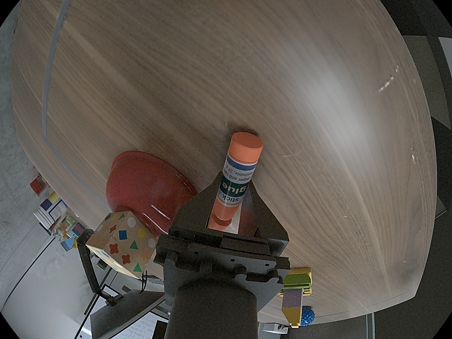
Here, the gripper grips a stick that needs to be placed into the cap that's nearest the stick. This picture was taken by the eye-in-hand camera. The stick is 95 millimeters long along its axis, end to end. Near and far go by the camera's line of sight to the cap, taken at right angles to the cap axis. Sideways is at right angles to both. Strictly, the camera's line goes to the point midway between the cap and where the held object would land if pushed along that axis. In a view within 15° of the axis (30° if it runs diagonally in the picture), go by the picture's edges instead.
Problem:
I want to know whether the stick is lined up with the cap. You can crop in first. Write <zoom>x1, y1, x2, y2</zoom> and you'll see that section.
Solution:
<zoom>170, 150, 270, 250</zoom>
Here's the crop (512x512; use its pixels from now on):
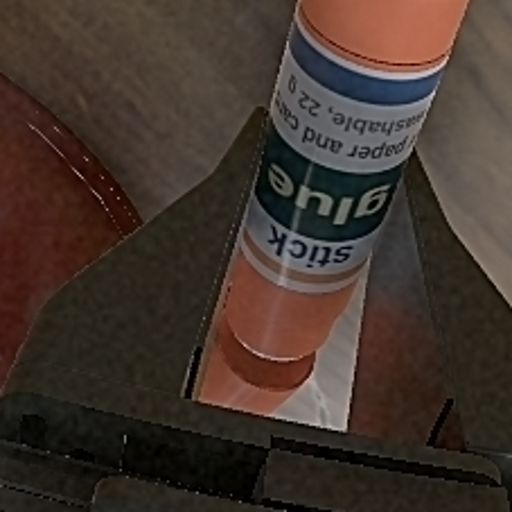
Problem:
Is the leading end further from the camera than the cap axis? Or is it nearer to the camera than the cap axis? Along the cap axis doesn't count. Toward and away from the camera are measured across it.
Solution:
nearer
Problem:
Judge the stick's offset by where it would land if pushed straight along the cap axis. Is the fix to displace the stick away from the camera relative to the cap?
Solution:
Yes
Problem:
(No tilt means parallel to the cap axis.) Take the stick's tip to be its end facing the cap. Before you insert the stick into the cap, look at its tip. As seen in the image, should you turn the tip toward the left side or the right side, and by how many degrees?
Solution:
The left side, 15 degrees
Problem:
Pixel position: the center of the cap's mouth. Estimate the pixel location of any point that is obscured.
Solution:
(265, 341)
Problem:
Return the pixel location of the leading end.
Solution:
(275, 323)
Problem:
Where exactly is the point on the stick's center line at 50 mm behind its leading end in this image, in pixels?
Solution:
(331, 158)
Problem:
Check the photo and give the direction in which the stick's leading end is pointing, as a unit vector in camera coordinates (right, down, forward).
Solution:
[-0.21, 0.76, 0.62]
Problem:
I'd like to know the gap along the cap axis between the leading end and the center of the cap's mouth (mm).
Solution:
9 mm
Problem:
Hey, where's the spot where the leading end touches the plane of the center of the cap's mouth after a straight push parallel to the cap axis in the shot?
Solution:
(257, 343)
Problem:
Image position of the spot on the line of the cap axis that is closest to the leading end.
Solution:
(283, 321)
